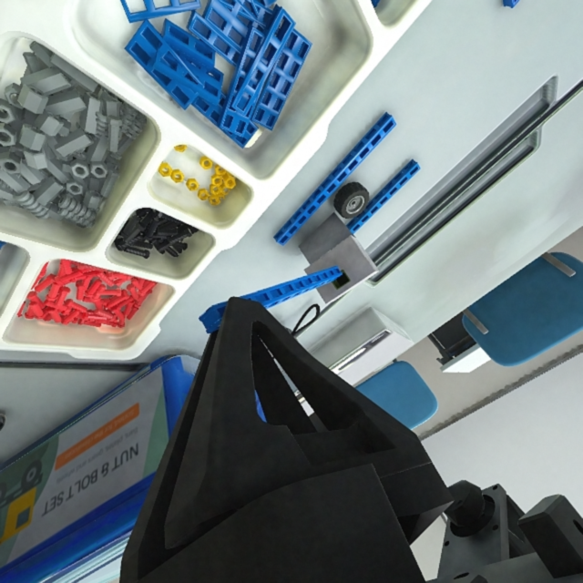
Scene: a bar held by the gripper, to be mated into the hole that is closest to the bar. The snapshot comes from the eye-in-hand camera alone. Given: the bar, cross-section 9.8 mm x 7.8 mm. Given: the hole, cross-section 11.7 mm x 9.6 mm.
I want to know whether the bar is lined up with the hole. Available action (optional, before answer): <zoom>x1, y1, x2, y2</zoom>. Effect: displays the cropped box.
<zoom>280, 220, 380, 320</zoom>
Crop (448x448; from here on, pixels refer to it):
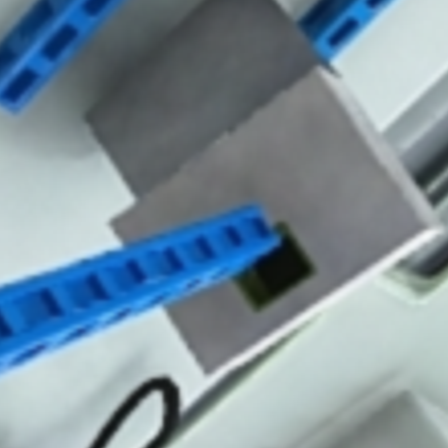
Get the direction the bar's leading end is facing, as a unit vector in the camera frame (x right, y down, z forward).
[0.50, -0.19, 0.84]
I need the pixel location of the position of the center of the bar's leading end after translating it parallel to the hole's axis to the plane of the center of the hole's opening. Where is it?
(263, 237)
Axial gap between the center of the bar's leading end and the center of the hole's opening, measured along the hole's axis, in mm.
Can't tell exactly from nearly end-on: about 0 to 24 mm. A side view would help.
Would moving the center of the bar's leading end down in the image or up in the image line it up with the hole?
Down
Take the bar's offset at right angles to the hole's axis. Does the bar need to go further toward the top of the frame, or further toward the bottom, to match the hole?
Further toward the bottom
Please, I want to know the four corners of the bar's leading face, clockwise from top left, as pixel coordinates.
(212, 234), (256, 202), (282, 241), (237, 272)
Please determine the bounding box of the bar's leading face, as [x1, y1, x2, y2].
[212, 202, 282, 272]
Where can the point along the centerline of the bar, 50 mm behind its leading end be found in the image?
(110, 289)
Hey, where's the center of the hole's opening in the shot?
(269, 267)
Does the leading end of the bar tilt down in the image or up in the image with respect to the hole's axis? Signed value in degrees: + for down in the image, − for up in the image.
-7
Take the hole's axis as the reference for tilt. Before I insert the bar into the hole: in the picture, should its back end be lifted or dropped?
Lifted
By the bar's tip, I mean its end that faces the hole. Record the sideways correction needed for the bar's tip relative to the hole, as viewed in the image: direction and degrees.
Left, 7°
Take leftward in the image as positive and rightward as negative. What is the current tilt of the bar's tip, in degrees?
-7°
